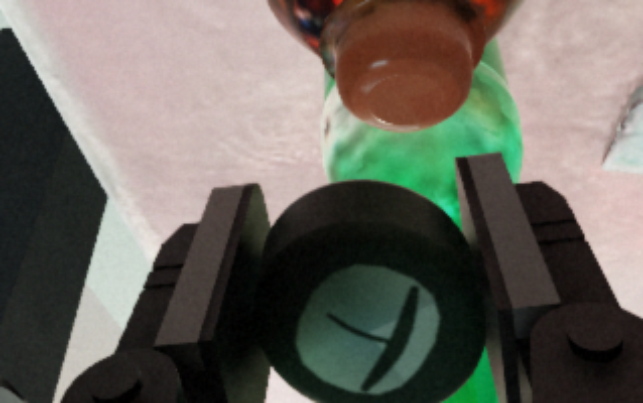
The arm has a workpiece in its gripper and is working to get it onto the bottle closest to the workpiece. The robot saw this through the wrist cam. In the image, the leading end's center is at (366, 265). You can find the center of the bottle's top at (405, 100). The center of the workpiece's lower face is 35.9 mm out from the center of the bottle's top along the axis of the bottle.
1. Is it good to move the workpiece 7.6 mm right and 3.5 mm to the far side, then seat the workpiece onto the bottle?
No. Tilt the workpiece's tail end 28° to the far side, pivoting on its leading end. Then make that move, and push it straight on.

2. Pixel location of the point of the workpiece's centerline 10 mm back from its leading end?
(366, 305)

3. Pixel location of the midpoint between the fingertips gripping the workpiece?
(364, 245)

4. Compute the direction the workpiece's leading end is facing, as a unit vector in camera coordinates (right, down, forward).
[0.07, -0.29, 0.95]

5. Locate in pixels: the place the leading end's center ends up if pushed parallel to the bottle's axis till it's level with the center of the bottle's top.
(363, 89)

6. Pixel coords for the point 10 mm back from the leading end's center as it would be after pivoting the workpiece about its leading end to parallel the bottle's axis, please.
(368, 329)
